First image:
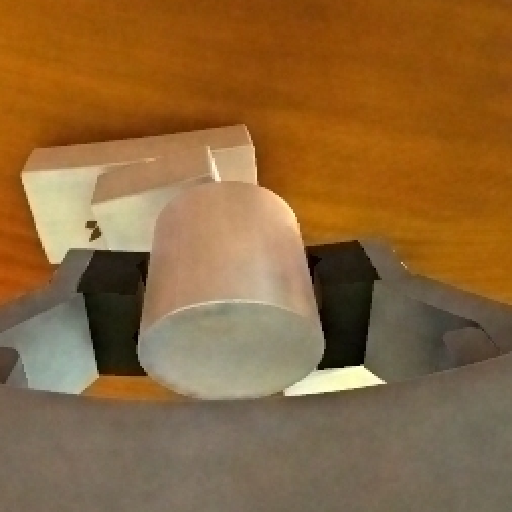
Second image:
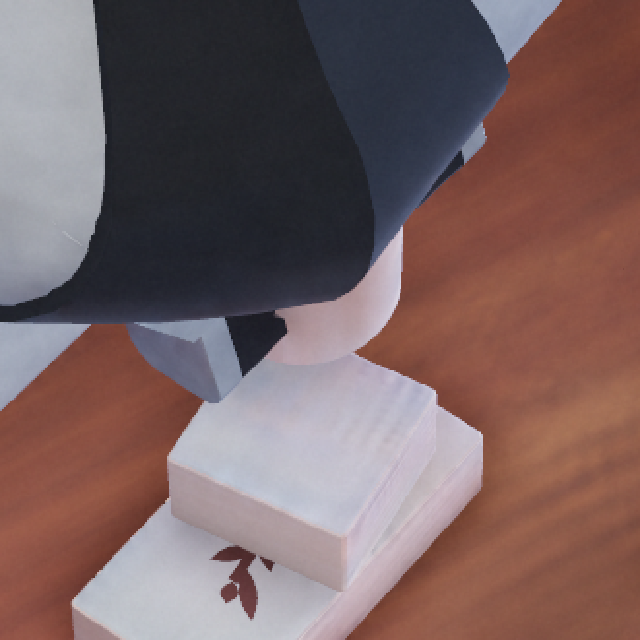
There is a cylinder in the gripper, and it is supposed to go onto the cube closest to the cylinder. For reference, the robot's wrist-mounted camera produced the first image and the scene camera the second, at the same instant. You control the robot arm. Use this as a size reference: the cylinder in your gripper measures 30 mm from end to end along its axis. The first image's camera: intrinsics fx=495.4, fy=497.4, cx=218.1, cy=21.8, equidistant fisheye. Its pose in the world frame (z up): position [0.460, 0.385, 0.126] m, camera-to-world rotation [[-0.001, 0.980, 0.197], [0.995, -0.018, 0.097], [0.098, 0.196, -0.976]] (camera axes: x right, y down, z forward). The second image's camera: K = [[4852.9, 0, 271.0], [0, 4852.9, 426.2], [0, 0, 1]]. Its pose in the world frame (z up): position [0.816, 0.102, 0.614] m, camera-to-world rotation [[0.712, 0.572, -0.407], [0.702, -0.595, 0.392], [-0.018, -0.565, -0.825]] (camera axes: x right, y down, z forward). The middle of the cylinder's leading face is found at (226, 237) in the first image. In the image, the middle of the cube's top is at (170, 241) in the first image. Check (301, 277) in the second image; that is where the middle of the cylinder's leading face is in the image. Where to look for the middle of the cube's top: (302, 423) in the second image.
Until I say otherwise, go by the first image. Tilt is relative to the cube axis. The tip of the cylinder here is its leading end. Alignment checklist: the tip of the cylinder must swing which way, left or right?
left
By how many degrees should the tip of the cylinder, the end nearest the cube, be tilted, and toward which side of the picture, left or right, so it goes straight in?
5.2° to the left
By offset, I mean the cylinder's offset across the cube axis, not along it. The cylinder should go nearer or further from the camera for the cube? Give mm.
Further, 10.3 mm.
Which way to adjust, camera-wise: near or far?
Far.
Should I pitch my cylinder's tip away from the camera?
Yes.
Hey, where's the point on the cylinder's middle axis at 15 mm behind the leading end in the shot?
(228, 292)
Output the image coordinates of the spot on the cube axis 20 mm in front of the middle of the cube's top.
(172, 298)
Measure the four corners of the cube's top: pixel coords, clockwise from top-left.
(87, 205), (214, 172), (247, 270), (133, 298)
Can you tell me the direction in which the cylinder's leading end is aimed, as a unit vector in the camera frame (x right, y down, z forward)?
[-0.01, -0.29, 0.96]
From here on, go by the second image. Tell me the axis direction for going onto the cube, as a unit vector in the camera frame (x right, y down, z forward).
[0.02, 0.56, 0.83]
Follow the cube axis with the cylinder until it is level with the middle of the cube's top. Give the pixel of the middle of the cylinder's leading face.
(302, 335)
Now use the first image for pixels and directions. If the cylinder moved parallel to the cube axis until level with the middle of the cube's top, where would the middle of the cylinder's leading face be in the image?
(219, 200)
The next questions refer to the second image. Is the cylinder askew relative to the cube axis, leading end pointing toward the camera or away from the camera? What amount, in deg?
7.2 degrees away
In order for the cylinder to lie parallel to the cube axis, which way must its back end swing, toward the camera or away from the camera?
away
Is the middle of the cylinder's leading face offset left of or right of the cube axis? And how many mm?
0.4 mm right
